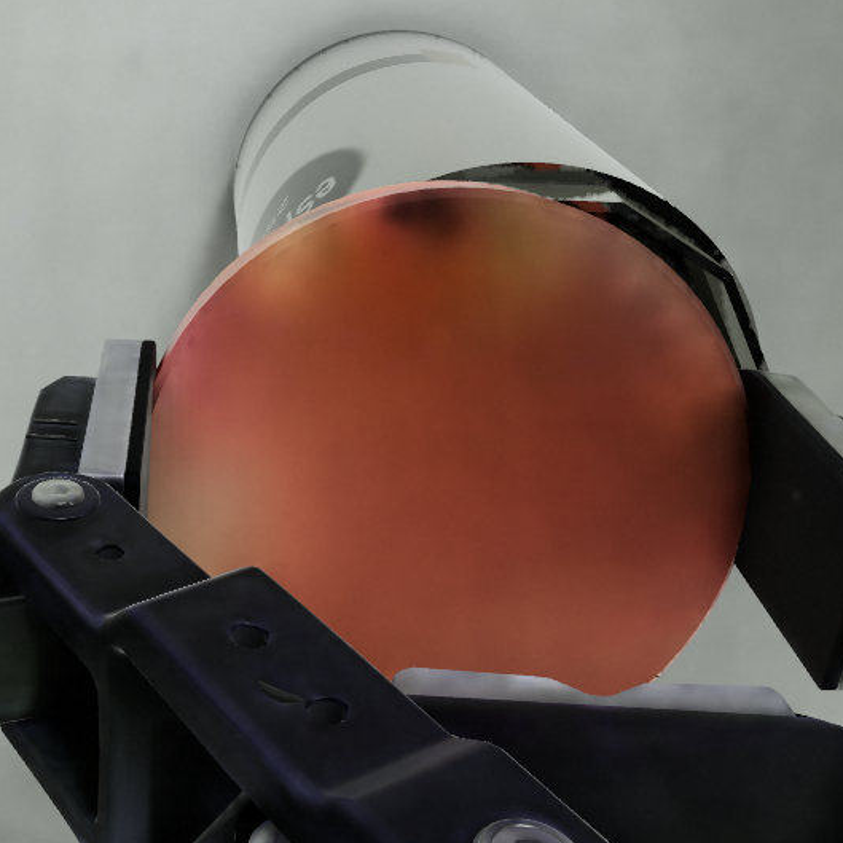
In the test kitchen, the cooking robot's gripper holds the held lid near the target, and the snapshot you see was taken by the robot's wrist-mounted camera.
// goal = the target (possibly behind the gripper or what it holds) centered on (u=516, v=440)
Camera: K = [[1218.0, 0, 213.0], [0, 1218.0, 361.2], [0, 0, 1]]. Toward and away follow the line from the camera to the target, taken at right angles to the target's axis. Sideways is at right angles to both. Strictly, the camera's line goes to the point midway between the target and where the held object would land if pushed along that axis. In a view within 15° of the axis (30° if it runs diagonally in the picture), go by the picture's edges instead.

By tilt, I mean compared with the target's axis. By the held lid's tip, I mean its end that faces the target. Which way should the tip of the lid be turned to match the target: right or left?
Right

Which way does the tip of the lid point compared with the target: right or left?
Left

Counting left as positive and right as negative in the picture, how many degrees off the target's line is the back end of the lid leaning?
-4°

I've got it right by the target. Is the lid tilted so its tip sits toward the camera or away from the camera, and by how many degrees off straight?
Tip away from the camera, 6°

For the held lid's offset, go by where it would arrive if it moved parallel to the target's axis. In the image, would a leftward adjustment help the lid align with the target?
No

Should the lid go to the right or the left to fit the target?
It should go to the right.

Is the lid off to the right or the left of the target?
It's off to the left.
